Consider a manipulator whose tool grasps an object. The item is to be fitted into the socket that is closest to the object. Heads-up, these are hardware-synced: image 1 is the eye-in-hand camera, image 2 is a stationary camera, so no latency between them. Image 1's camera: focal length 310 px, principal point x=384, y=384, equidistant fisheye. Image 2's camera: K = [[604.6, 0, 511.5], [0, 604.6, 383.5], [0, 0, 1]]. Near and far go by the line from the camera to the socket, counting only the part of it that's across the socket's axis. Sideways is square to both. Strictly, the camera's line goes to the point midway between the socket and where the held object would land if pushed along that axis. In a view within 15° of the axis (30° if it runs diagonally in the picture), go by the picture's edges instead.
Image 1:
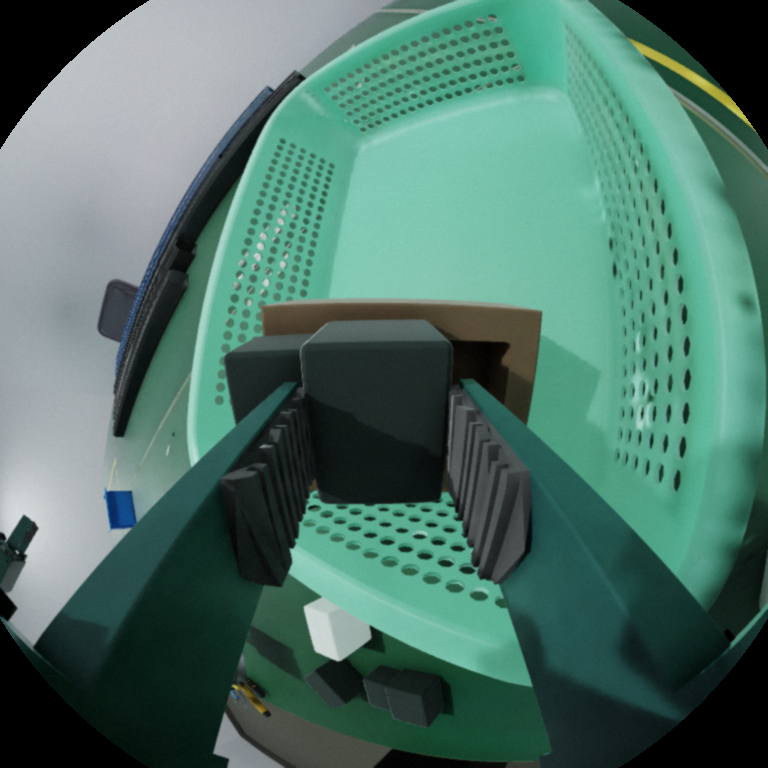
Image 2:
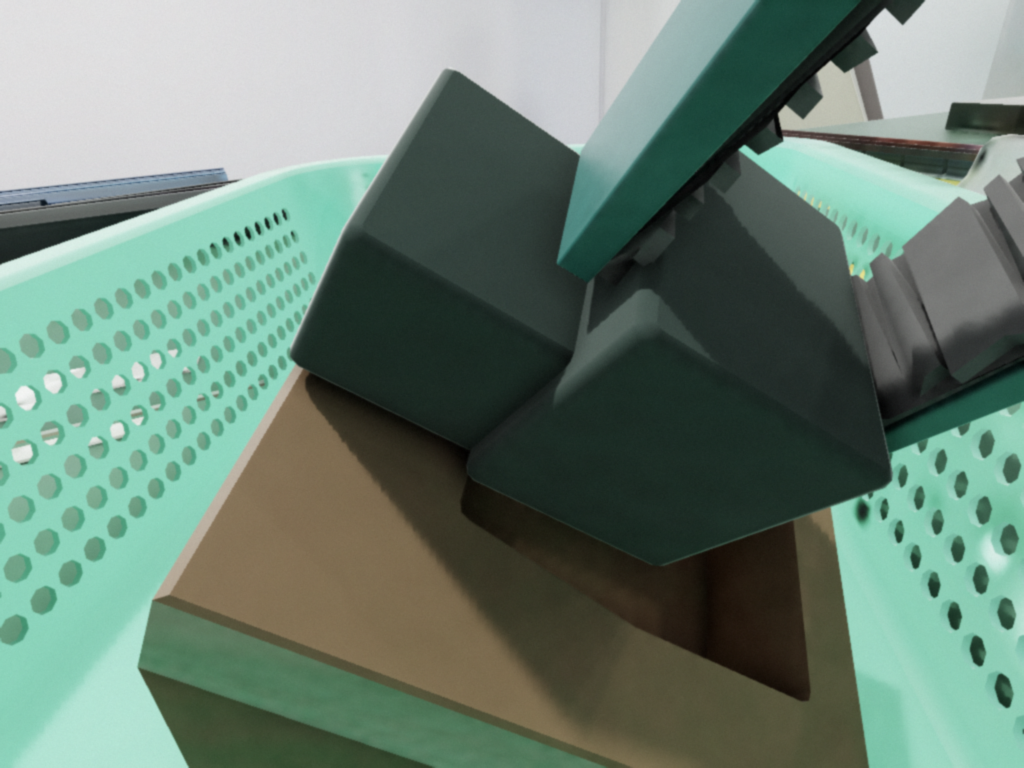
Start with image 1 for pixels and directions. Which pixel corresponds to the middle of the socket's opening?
x=423, y=404

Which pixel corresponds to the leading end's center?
x=340, y=384

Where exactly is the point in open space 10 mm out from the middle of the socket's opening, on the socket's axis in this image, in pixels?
x=426, y=414

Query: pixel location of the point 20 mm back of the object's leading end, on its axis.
x=333, y=406

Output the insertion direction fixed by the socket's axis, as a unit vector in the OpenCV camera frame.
[0.01, -0.31, 0.95]

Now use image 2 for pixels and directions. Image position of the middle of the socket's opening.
x=656, y=487

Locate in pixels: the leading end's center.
x=517, y=365

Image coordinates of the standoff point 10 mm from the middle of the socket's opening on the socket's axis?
x=699, y=463

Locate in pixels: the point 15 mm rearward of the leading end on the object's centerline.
x=570, y=314

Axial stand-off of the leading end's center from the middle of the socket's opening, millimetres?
1 mm

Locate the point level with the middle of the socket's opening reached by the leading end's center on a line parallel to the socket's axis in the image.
x=513, y=369

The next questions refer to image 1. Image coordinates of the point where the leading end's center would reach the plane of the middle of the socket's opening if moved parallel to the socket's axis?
x=341, y=383

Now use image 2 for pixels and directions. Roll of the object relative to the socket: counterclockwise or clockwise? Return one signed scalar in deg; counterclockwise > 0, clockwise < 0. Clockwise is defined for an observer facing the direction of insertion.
1

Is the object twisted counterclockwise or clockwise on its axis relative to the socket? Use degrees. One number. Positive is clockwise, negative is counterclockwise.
-1

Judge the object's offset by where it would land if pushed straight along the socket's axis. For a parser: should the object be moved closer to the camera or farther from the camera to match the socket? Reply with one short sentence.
It should be moved farther from the camera.

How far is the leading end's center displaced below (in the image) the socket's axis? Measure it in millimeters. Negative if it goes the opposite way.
-29

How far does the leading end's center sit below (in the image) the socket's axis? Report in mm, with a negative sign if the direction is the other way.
-29

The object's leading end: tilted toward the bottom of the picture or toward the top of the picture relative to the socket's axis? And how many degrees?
2° up

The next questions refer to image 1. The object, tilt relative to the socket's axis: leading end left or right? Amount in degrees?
1° left

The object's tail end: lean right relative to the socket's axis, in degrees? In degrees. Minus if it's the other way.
1

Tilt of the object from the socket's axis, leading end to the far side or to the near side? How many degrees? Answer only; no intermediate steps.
2° to the near side
